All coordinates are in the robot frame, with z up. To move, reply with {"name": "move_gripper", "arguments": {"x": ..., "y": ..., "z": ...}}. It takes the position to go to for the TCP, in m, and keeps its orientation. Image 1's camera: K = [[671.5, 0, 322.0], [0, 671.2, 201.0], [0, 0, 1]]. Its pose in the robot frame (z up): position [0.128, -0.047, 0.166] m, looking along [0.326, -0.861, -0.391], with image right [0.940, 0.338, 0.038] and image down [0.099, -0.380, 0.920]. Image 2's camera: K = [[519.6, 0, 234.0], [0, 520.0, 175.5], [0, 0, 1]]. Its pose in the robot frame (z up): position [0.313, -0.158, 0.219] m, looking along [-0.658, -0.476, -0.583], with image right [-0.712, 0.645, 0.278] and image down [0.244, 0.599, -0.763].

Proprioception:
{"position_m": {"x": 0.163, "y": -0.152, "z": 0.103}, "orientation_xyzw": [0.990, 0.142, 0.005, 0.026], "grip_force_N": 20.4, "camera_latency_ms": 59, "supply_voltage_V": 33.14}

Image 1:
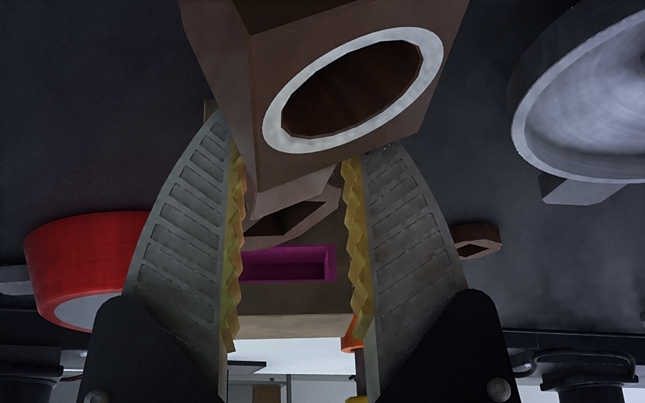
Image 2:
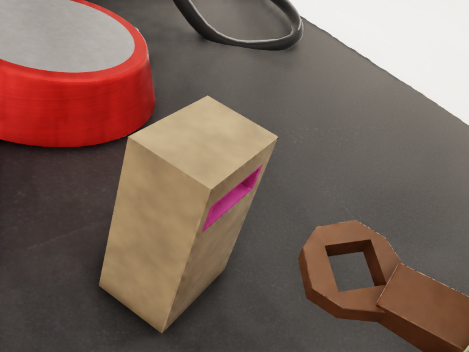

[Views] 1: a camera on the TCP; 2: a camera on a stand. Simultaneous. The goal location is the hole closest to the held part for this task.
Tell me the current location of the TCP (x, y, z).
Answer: {"x": 0.163, "y": -0.152, "z": 0.103}
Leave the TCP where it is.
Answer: {"name": "move_gripper", "arguments": {"x": 0.163, "y": -0.152, "z": 0.103}}
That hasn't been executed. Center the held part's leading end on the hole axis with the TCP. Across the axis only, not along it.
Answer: {"name": "move_gripper", "arguments": {"x": 0.163, "y": -0.152, "z": 0.103}}
